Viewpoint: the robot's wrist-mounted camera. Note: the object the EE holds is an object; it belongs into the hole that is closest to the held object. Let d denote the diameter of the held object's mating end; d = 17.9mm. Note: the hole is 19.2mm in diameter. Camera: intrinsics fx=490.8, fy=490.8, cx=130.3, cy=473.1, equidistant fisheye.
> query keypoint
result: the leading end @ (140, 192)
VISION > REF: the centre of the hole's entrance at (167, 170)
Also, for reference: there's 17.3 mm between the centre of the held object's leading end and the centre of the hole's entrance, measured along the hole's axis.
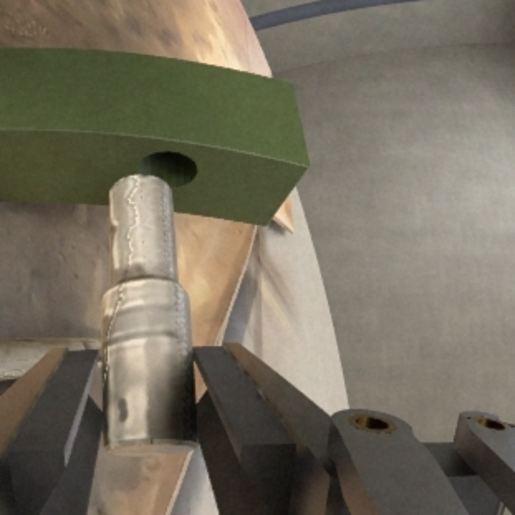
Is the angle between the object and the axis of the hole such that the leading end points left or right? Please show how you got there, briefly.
Leading end at (140, 192)
50 mm back along its center line: (147, 351)
If it were straight, that would be at (135, 352)
The difference has a component of 12.6 px right
At about 3.99 px/mm, that's 12.6 / 3.99 = 3.2 mm
Its tail end leans asin(3.2 / 50) = 4° that way, so its leading end points left
So: Left
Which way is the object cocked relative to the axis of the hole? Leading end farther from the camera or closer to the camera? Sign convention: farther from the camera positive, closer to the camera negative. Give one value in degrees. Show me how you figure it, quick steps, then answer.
If it were straight, the object would be seen about 53° from end-on
It's seen about 52° from end-on
Its tail end leans 53 - 52 = 1° closer to the camera, so its leading end points farther from the camera
So: 1
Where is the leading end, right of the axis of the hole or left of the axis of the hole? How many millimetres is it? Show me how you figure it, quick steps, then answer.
Leading end at (140, 192), hole at (167, 170)
Gap along the axis ≈ 17.3 mm
Pushed straight in, it lands at (141, 150)
Its miss has a component of 26.1 px left
Scale that way ≈ 3.23 px/mm
Offset = 26.1 / 3.23 = 8.1 mm
So: 8.1 mm left
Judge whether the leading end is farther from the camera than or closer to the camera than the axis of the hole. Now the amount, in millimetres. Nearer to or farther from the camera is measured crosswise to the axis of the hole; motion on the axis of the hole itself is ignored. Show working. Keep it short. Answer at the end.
Leading end at (140, 192), hole at (167, 170)
Gap along the axis ≈ 17.3 mm
Pushed straight in, it lands at (141, 150)
Its miss has a component of 19.5 px closer to the camera
Scale that way ≈ 1.98 px/mm
Offset = 19.5 / 1.98 = 9.8 mm
So: 9.8 mm closer
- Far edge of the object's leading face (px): (140, 210)
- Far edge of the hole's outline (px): (166, 187)
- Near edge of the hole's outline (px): (168, 151)
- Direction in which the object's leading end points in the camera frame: [-0.03, -1.00, 0.09]
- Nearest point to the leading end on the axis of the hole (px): (167, 212)
